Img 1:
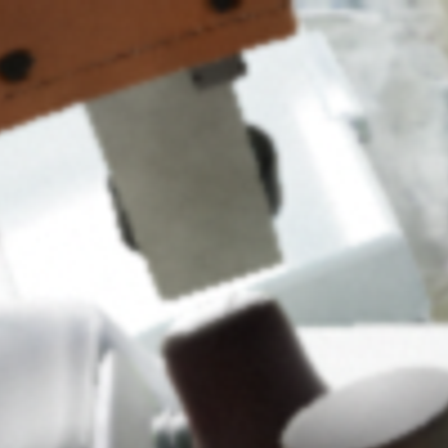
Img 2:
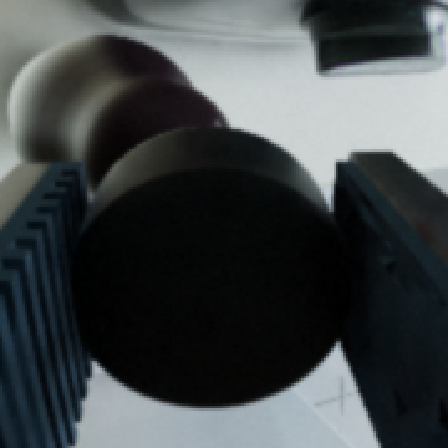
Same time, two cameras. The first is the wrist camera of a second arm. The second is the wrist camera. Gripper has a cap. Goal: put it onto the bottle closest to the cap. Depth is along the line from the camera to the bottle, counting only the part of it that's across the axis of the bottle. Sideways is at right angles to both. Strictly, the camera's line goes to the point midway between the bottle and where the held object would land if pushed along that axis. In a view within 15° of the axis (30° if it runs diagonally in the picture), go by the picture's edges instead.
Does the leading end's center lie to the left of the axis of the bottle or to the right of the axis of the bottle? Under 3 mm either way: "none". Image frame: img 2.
none
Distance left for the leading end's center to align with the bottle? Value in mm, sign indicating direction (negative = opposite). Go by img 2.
-2.1
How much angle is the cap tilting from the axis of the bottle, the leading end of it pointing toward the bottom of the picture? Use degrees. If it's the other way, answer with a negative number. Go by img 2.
-12
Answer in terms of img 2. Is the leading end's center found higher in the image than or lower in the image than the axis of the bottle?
lower
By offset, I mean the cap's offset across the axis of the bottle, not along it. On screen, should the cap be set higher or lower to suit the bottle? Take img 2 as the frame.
higher
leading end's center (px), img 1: (201, 215)
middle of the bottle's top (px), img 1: (212, 313)
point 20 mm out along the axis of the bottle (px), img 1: (175, 237)
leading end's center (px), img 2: (208, 241)
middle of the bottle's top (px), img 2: (172, 163)
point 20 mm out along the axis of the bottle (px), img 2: (215, 186)
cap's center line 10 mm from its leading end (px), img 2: (210, 284)
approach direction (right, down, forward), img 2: [-0.36, -0.17, 0.92]
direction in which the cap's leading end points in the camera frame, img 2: [-0.05, -0.38, 0.92]
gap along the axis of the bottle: 23.1 mm
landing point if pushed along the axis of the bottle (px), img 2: (160, 203)
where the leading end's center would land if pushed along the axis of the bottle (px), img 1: (243, 305)
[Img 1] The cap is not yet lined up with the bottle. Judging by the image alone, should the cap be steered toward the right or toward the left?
Toward the left
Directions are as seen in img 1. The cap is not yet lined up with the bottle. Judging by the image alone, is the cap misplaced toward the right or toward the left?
Toward the right
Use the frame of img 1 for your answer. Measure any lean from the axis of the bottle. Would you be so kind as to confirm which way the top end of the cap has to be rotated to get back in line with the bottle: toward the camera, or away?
Away
